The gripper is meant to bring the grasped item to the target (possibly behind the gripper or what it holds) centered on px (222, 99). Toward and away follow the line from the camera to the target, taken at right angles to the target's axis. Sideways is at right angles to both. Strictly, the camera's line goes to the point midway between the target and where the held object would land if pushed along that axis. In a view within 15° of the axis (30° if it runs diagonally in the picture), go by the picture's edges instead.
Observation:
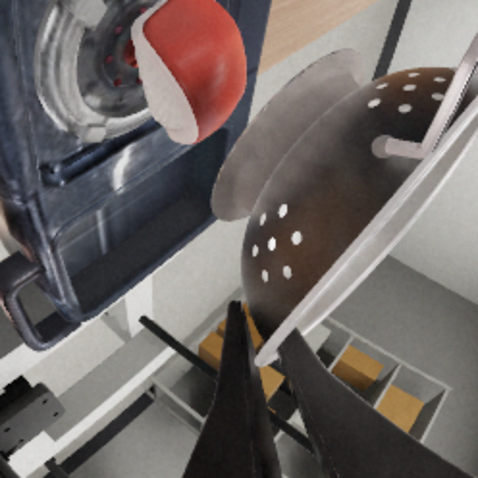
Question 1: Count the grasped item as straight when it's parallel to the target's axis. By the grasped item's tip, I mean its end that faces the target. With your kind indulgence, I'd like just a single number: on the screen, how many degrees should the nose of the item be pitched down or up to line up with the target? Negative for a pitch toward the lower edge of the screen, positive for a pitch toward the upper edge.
-9.4°
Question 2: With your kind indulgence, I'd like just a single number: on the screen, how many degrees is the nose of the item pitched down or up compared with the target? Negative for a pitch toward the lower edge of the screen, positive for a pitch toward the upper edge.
+9.4°
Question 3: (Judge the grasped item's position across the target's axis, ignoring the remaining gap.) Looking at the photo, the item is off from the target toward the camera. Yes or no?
Yes
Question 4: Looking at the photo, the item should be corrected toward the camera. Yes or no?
No
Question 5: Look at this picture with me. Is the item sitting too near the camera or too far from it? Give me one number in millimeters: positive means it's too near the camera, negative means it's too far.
+8 mm
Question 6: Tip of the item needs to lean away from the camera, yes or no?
No
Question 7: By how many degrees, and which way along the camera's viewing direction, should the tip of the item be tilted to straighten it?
1.8° toward the camera
